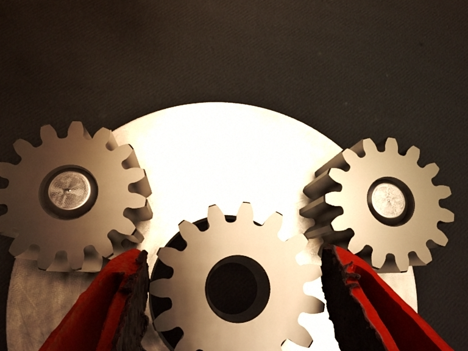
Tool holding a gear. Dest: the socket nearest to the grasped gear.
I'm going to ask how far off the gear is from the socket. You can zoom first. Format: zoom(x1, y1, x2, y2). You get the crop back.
zoom(90, 111, 330, 351)
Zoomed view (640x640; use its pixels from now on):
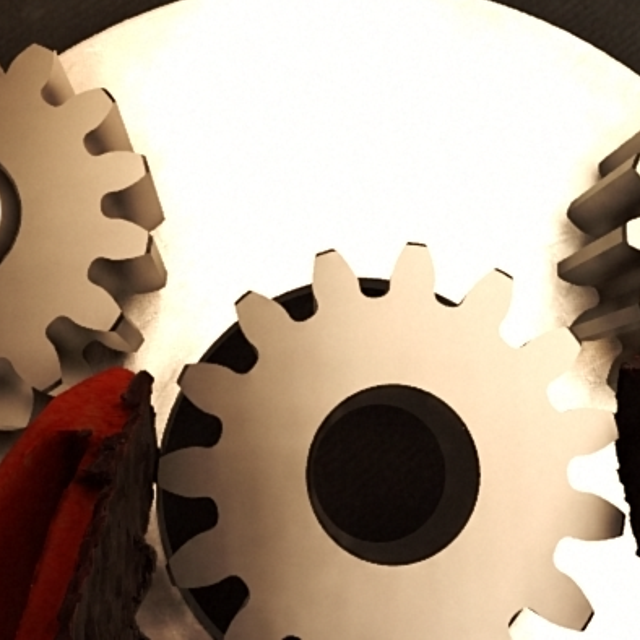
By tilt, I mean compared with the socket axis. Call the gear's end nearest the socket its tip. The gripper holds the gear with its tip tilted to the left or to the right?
The tip is tilted to the right.
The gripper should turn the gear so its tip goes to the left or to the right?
So the tip goes to the left.
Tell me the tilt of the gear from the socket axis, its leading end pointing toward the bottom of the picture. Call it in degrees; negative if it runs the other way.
1
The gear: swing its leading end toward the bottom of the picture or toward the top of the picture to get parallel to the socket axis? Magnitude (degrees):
Up, 1 degree
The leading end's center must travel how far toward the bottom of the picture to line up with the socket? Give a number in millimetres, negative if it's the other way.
1
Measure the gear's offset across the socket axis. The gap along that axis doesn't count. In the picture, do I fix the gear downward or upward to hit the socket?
Fix it downward in the picture.
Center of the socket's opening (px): x=362, y=478
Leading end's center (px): x=379, y=472
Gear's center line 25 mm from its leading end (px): x=393, y=472
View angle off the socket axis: 7 degrees
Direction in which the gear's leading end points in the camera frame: [-0.05, 0.28, 0.96]
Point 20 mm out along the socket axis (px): x=384, y=484
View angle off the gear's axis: 3 degrees
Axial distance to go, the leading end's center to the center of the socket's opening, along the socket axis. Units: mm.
Unclear when looking along the axis: probably 6 to 21 mm. A side view would help.
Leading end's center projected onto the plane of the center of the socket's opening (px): x=364, y=469
